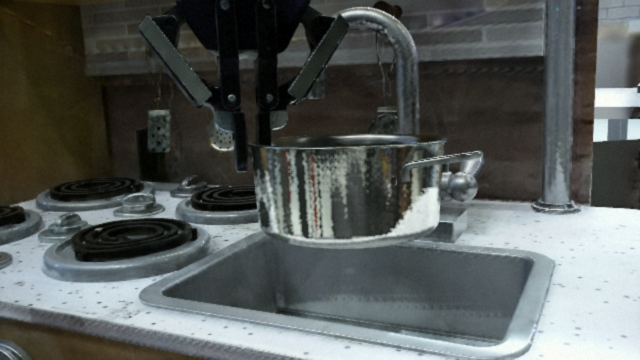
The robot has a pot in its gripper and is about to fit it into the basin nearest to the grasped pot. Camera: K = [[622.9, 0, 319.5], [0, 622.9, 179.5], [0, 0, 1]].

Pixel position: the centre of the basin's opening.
(354, 275)
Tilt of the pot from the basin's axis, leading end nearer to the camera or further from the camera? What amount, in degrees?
4 degrees nearer
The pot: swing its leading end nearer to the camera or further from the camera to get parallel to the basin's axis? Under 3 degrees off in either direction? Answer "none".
further
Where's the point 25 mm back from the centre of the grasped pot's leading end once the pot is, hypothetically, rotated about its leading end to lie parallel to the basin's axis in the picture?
(347, 195)
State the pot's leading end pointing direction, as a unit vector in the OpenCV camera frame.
[0.03, 0.99, 0.12]
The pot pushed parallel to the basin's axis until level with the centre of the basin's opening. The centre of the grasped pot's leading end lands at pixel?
(350, 283)
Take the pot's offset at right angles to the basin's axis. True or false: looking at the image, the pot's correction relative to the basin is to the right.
True
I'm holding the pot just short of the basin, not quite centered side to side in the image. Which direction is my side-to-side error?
Leftward.
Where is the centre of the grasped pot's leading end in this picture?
(348, 232)
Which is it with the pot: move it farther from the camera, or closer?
Move it farther from the camera, 16.1 mm.
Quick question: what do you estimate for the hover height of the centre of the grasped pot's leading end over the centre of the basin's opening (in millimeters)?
35.8
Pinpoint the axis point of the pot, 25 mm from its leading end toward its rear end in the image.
(348, 195)
